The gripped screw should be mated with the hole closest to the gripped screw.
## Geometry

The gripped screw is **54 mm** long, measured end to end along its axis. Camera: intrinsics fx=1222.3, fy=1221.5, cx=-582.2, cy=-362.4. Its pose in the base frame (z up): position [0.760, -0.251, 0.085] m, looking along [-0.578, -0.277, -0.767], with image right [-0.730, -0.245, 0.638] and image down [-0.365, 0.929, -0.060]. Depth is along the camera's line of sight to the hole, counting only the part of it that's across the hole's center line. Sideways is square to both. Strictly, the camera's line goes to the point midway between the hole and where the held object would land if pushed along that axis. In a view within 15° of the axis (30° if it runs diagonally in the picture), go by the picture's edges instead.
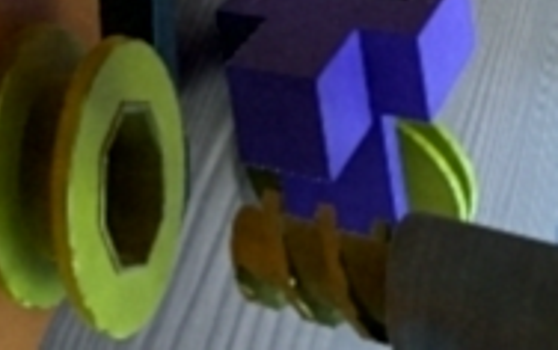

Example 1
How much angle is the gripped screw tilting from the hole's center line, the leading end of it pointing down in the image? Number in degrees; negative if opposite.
-1

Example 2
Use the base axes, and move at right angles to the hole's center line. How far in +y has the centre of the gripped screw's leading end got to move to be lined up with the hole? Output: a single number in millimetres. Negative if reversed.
-3

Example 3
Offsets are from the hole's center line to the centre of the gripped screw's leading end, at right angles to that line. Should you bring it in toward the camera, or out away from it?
Out away from it

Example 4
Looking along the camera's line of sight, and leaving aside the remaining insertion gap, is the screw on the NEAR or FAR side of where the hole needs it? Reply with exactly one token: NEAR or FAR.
NEAR

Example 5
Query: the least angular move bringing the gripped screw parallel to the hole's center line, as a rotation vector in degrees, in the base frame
[1, 0, 0]

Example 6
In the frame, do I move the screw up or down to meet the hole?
up

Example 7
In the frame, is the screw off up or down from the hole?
down

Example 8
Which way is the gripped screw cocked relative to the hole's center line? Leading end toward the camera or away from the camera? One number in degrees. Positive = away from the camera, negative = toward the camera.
0

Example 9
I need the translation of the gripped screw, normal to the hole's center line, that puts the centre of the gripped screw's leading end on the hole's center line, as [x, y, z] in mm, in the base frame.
[-1.5, -2.8, 0.0]

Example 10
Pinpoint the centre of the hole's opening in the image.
(135, 185)

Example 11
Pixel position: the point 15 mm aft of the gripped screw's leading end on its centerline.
(410, 289)

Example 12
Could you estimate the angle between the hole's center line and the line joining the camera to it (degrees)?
70°

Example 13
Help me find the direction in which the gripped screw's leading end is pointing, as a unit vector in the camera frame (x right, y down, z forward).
[-0.63, 0.04, 0.77]

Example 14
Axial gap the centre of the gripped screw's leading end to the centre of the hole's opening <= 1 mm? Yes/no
no

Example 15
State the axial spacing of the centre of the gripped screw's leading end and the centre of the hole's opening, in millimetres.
12 mm

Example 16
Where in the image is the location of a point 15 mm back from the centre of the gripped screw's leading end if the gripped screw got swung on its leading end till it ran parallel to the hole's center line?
(410, 286)

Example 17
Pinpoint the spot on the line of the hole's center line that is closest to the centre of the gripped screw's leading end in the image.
(247, 214)

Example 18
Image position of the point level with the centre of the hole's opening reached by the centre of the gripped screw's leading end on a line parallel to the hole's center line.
(128, 209)
